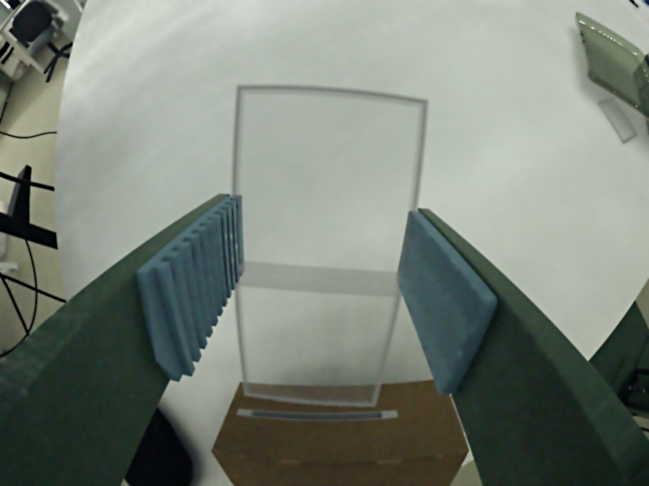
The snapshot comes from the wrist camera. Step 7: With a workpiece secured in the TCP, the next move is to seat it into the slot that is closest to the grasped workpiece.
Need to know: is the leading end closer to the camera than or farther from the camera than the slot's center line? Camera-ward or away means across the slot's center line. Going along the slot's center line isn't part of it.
farther
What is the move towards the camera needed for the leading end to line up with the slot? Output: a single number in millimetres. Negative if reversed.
+3.0
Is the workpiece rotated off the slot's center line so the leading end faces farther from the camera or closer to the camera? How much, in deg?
farther, 1°
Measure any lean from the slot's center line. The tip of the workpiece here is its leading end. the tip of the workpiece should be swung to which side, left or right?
right
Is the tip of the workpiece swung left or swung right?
It's swung left.
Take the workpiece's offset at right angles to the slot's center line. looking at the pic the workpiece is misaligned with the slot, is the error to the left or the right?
to the left
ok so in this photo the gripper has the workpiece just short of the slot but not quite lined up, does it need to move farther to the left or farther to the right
farther to the right
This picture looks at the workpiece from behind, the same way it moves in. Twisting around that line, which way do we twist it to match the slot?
Clockwise.
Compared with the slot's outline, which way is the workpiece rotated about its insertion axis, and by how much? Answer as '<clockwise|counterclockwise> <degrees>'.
counterclockwise 2
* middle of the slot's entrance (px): x=314, y=416
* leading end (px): x=309, y=403
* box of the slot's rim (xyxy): [251, 411, 382, 419]
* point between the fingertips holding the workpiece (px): x=321, y=240
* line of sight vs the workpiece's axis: 41°
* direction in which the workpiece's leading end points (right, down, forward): [-0.07, 0.95, 0.30]
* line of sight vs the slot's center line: 39°
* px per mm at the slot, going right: 2.6
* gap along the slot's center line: 5.3 mm
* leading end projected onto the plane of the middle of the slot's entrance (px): x=310, y=411
